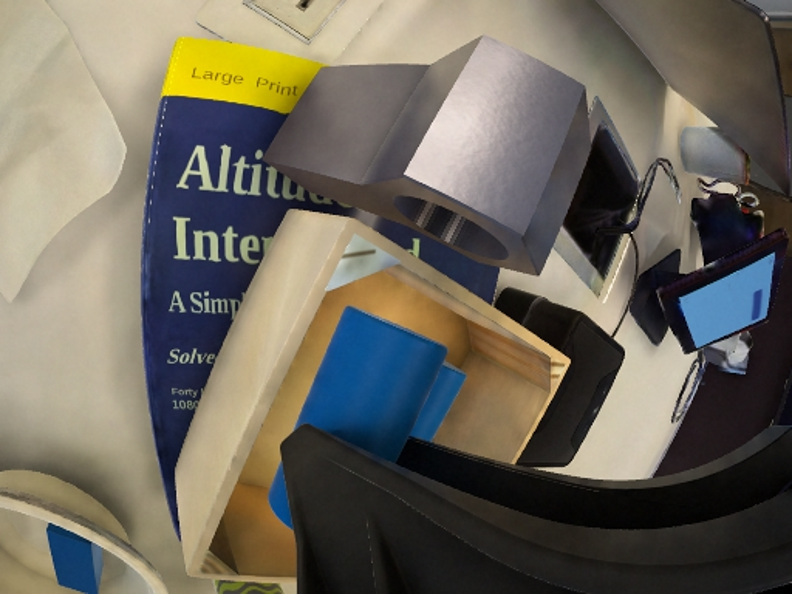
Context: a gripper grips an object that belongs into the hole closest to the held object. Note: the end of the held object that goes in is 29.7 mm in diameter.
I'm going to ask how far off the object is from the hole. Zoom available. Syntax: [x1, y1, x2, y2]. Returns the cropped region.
[230, 150, 630, 550]
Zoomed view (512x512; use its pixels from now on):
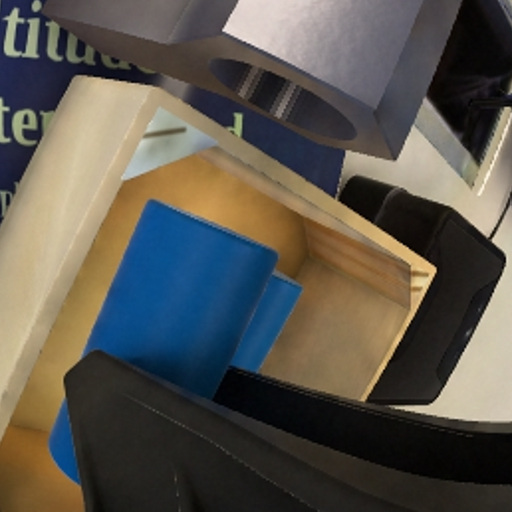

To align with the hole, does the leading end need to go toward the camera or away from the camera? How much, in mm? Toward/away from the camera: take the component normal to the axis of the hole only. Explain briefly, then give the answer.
Leading end at (215, 224), hole at (281, 101)
Gap along the axis ≈ 28.3 mm
Pushed straight in, it lands at (277, 102)
Its miss has a component of 2.6 px away from the camera
Scale that way ≈ 1.09 px/mm
Offset = 2.6 / 1.09 = 2.4 mm
Answer: 2.4 mm toward

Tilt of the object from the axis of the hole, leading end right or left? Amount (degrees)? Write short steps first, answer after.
Leading end at (215, 224)
30 mm back along its center line: (158, 354)
If it were straight, that would be at (150, 348)
The difference has a component of 9.8 px right
At about 4.74 px/mm, that's 9.8 / 4.74 = 2.1 mm
Its tail end leans asin(2.1 / 30) = 4° that way, so its leading end points left
Answer: 4° left
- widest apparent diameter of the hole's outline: 166 px
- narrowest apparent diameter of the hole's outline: 39 px
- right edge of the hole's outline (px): (354, 139)
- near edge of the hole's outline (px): (291, 81)
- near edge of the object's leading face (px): (213, 226)
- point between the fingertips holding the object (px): (135, 365)
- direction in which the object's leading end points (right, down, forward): [0.39, -0.92, 0.04]
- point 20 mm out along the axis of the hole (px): (236, 189)
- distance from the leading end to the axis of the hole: 2.4 mm
